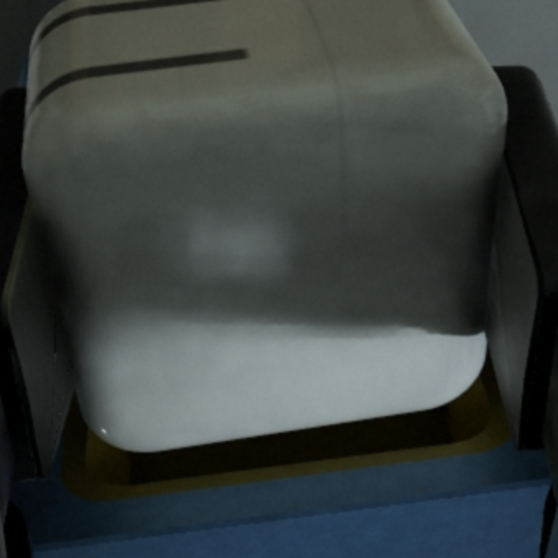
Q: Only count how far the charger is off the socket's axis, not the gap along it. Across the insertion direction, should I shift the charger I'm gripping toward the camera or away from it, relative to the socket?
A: I should shift it away from the camera.
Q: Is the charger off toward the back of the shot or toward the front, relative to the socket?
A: Toward the front
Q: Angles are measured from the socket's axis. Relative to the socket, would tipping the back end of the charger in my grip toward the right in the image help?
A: No
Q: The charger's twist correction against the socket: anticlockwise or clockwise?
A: The twist correction is clockwise.
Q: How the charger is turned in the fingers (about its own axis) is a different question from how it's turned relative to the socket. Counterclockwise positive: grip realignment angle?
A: -7°
